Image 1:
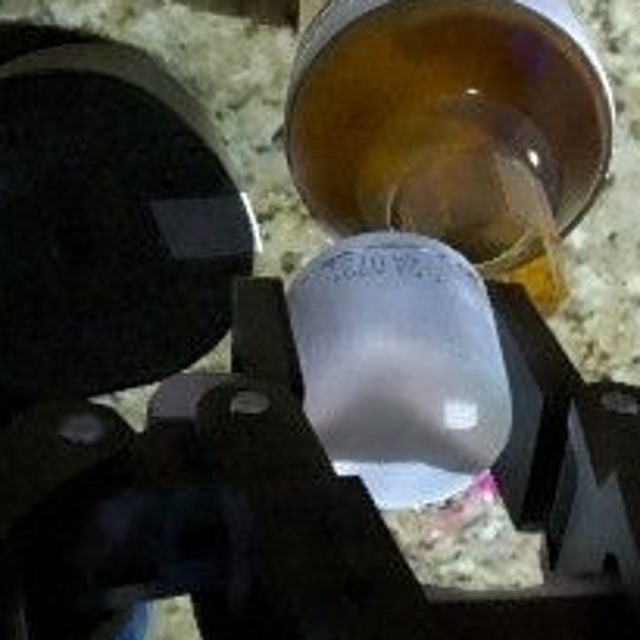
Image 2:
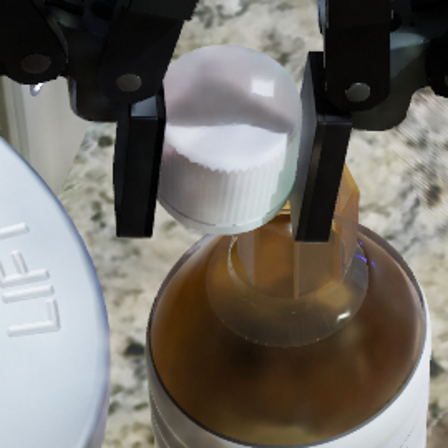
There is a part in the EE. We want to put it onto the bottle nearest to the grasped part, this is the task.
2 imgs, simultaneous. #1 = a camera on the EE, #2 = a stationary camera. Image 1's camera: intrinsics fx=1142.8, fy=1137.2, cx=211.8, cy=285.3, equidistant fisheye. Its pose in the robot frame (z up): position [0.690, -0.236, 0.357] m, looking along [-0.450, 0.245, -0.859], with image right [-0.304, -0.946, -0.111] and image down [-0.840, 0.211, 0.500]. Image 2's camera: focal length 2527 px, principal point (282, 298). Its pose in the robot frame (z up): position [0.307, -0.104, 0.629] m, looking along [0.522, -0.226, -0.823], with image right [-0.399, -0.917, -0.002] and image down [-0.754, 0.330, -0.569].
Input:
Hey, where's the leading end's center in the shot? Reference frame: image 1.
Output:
(385, 319)
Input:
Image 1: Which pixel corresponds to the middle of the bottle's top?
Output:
(488, 283)
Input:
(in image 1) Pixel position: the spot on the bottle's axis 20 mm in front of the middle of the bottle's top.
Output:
(502, 355)
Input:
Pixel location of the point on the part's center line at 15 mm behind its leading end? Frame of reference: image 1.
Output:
(392, 386)
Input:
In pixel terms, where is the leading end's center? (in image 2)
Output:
(221, 171)
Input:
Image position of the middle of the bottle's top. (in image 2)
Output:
(297, 189)
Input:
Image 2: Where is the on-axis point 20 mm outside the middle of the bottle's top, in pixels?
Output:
(298, 130)
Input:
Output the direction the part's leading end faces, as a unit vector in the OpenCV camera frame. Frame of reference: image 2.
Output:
[-0.06, 0.49, 0.87]
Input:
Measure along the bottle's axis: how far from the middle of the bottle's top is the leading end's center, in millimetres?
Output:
10 mm
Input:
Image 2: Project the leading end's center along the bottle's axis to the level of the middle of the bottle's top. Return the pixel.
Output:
(222, 200)
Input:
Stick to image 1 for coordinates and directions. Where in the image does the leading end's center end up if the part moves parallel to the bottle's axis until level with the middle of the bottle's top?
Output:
(384, 284)
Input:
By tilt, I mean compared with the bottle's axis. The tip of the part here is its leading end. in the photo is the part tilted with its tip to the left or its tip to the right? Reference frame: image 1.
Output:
left
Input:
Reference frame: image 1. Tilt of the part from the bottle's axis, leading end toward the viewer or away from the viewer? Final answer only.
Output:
toward
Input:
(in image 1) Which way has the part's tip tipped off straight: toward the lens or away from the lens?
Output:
Toward the lens, by 6°.
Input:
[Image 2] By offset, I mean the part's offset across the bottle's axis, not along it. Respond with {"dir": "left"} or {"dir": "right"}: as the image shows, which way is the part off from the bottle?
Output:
{"dir": "left"}
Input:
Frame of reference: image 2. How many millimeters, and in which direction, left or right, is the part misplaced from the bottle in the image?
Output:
16 mm, left
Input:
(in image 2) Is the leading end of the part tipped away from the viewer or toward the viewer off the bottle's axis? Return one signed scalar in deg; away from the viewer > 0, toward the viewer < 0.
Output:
5
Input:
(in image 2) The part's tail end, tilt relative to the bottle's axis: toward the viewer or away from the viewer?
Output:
toward
